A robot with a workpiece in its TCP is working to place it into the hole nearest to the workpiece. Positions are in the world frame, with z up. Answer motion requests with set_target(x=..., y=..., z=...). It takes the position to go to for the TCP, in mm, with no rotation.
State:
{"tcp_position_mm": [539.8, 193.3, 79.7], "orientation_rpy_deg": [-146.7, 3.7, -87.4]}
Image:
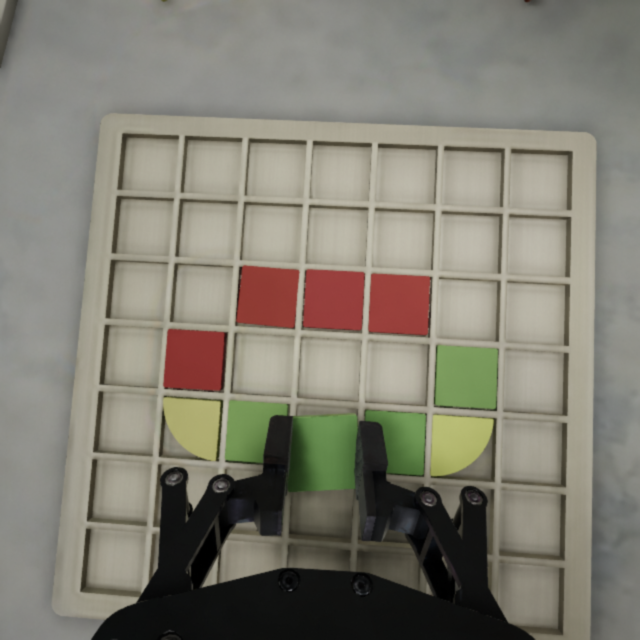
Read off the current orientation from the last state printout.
[-146.7, 3.7, -87.4]

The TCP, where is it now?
[539.8, 193.3, 79.7]
